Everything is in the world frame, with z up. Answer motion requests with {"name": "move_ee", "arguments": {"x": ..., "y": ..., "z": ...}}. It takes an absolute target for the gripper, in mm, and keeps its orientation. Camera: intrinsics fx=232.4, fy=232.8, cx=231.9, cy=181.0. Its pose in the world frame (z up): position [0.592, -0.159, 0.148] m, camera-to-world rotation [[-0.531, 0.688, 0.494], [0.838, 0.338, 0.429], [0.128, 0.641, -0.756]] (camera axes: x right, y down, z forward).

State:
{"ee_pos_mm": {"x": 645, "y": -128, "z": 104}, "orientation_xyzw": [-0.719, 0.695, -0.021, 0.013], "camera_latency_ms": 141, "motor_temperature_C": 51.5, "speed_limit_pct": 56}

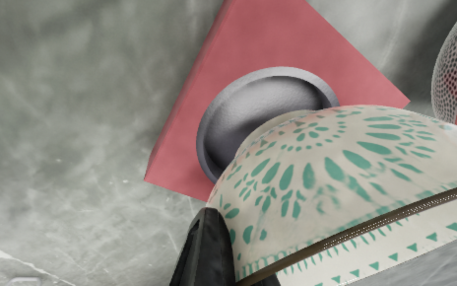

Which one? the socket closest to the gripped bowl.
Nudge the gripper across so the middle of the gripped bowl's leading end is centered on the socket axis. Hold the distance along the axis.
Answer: {"name": "move_ee", "arguments": {"x": 653, "y": -124, "z": 104}}
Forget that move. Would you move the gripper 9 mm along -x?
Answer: {"name": "move_ee", "arguments": {"x": 636, "y": -128, "z": 104}}
